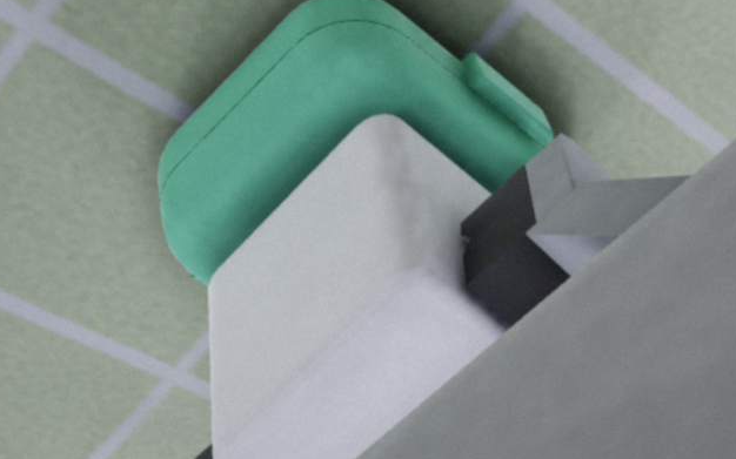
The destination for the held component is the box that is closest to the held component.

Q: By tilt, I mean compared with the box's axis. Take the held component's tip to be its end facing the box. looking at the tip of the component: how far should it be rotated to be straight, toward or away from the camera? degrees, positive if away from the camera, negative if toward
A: -7°
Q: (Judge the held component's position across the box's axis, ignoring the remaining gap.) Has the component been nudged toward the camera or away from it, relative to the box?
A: Toward it
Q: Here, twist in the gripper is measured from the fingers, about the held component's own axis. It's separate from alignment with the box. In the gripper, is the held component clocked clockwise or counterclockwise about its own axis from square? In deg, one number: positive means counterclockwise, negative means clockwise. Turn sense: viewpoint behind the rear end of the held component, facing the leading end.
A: 2
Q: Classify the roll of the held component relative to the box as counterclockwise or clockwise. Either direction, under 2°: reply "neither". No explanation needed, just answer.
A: neither
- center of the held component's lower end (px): [385, 272]
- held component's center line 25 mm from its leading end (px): [405, 397]
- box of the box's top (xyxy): [163, 60, 616, 416]
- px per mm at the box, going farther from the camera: 6.1
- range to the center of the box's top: 16.6 cm
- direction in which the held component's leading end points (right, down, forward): [-0.13, -0.53, 0.84]
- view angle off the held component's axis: 32°
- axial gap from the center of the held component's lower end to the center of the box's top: 5.3 mm
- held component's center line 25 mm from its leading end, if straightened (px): [420, 416]
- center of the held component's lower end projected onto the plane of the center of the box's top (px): [378, 246]
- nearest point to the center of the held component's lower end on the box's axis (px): [407, 284]
